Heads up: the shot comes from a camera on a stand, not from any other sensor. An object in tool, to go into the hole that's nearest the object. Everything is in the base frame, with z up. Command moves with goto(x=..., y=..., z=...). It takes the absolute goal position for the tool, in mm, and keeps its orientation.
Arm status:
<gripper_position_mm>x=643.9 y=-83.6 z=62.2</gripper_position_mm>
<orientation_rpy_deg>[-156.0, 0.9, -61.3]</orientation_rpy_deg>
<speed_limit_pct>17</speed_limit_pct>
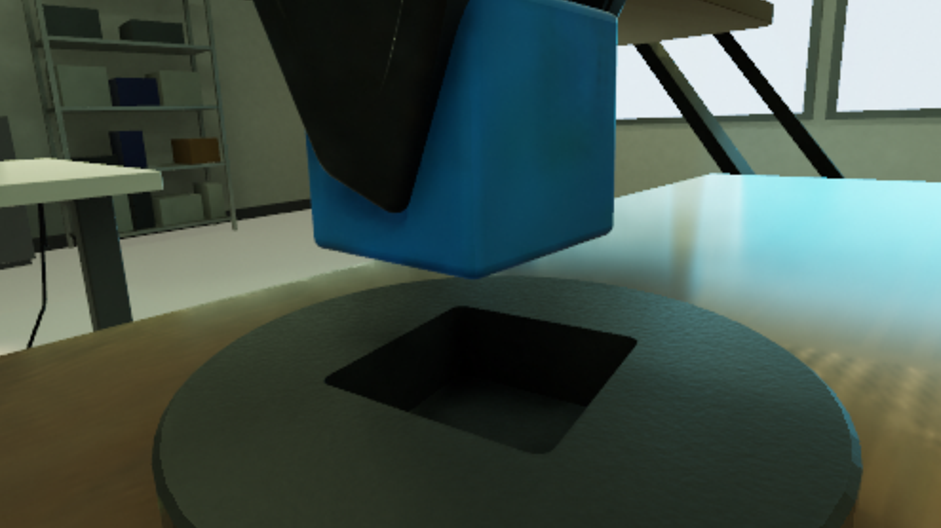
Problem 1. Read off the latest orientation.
[-156.0, 0.9, -61.3]
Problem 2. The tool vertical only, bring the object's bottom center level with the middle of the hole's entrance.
goto(x=643.9, y=-83.6, z=44.6)
